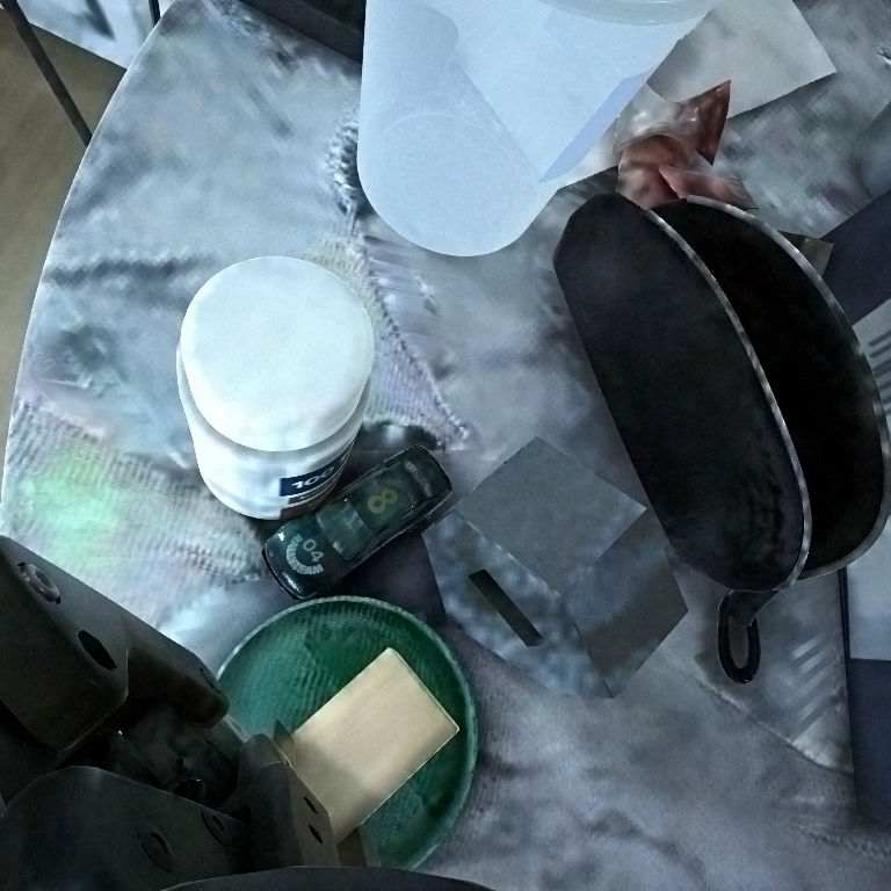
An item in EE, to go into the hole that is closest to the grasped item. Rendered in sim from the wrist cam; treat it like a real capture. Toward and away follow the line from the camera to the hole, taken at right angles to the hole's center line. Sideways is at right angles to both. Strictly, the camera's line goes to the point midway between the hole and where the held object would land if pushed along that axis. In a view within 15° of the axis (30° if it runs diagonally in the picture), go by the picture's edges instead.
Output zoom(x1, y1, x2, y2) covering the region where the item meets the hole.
zoom(230, 500, 590, 860)
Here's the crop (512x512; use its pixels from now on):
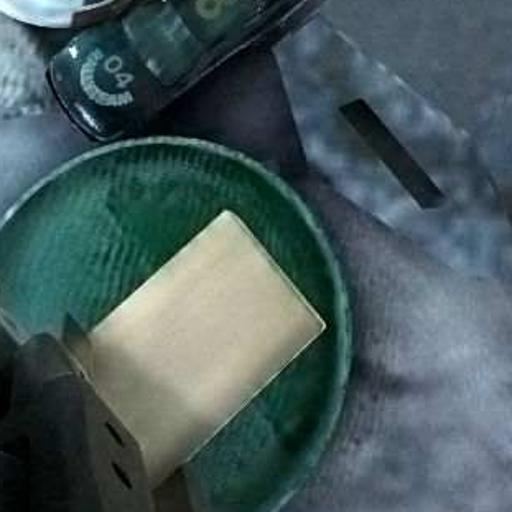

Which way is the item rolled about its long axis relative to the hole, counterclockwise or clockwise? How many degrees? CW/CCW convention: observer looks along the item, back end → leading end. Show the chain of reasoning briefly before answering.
Across its leading end, its midline runs from [232, 211] to [325, 326]
Matched to the hole, that would run from [231, 211] to [325, 324]
So it's rolled about 15° counterclockwise
Answer: counterclockwise, 15°

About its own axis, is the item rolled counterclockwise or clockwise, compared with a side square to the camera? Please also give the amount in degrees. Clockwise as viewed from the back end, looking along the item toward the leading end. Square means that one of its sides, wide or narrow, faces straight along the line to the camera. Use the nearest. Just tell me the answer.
counterclockwise, 5°

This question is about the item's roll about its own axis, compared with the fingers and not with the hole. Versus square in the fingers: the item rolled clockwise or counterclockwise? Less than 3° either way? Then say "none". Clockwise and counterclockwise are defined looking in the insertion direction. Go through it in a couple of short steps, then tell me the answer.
Across its leading end, its midline runs from [232, 211] to [325, 326]
Square in the fingers, that would run from [231, 212] to [324, 323]
So it's rolled about 19° counterclockwise
Answer: counterclockwise

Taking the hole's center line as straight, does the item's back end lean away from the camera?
yes

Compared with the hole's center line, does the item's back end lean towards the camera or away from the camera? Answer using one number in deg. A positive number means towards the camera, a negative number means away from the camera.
-11

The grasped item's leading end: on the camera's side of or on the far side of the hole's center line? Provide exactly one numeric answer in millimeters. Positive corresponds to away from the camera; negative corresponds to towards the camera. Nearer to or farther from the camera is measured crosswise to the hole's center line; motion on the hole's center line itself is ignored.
-10.5

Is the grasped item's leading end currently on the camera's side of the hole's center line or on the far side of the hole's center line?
camera's side

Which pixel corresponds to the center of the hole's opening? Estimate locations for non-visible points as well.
[393, 155]

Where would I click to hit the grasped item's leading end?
[278, 267]

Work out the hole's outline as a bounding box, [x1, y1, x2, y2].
[337, 97, 453, 209]

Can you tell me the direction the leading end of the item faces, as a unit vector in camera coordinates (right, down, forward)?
[0.75, -0.63, 0.20]

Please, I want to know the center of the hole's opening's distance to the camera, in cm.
19.8 cm

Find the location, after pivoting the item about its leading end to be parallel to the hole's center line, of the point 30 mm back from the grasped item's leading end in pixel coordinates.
[144, 399]

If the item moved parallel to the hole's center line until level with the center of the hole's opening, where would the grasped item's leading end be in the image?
[404, 142]

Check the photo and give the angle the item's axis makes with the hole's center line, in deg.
11°
